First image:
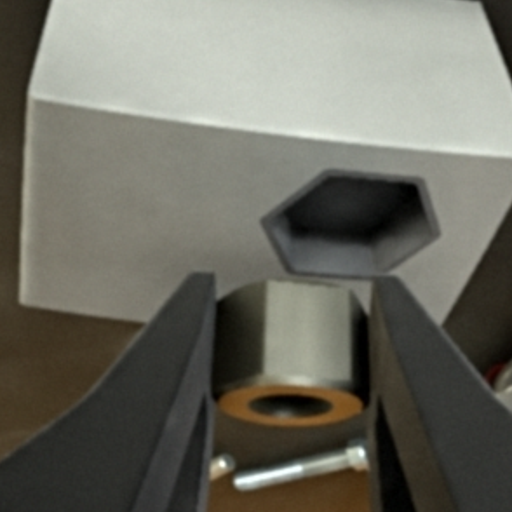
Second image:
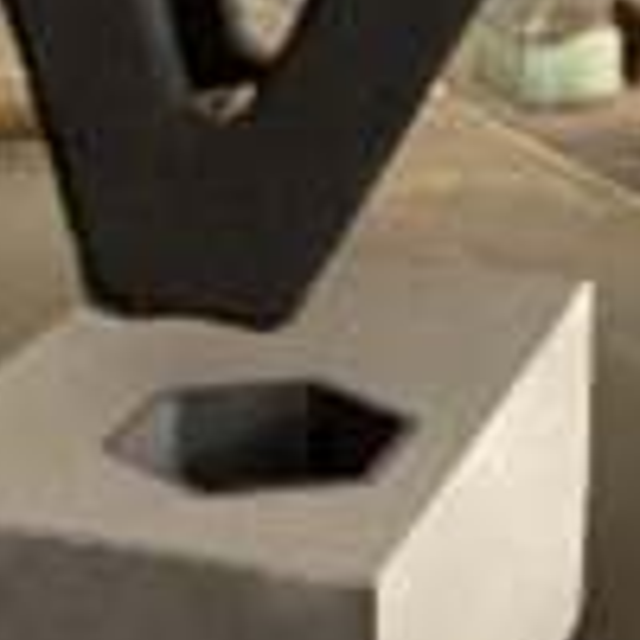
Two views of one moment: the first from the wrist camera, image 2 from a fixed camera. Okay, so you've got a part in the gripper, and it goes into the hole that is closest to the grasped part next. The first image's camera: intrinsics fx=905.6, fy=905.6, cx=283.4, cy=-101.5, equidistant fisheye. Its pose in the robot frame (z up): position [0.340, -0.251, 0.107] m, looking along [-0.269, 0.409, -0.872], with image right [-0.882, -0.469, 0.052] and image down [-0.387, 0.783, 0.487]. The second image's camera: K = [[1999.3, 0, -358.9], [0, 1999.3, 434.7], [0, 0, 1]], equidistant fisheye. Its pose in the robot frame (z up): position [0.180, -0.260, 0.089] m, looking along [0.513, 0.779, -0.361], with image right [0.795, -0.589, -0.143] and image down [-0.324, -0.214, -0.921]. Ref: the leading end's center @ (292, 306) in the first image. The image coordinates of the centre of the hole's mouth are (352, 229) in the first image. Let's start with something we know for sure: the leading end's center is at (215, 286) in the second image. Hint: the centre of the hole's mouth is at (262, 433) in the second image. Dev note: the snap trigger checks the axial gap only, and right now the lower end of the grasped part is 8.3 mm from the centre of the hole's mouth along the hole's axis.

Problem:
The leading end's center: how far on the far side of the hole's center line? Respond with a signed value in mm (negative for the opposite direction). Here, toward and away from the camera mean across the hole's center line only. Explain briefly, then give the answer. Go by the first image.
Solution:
The first image: leading end at (292, 306), hole at (352, 229)
The second image: leading end at (215, 286), hole at (262, 433)
Let g be the gap along the axis, d the offset away from the first image's camera, and s the offset to the right in the first image
s ≈ -8.4 mm
In the first image it looks 8.6 mm out along the axis: 0.77 g + 0.63 d + 0.03 s = 8.6
In the second image it looks -3.2 mm across the axis (right is positive): -1.0 d - 0.07 s = -3.2
Solving: g = 8.4 mm, d = 3.8 mm
Final answer: 3.8
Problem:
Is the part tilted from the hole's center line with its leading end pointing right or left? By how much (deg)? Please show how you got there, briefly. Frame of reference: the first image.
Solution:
Leading end at (292, 306)
10 mm back along its center line: (290, 381)
If it were straight, that would be at (297, 374)
The difference has a component of 8.1 px left
At about 8.62 px/mm, that's 8.1 / 8.62 = 0.9 mm
Its tail end leans asin(0.9 / 10) = 5° that way, so its leading end points right
Final answer: Right, 5 deg
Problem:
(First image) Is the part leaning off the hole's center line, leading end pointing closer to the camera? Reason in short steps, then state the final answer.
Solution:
If it were straight, the part would be seen about 55° from end-on
It's seen about 66° from end-on
Its tail end leans 66 - 55 = 11° farther from the camera, so its leading end points closer to the camera
Final answer: Yes
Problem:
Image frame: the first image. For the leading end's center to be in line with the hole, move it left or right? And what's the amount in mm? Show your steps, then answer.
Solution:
Leading end at (292, 306), hole at (352, 229)
Gap along the axis ≈ 8.3 mm
Pushed straight in, it lands at (288, 254)
Its miss has a component of 66.2 px left
Scale that way ≈ 7.87 px/mm
Offset = 66.2 / 7.87 = 8.4 mm
Final answer: Right, 8.4 mm
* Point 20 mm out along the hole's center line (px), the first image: (371, 361)
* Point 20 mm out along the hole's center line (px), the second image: (251, 164)
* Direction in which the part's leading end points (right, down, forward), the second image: [0.29, 0.94, 0.20]
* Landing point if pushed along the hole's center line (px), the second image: (220, 390)
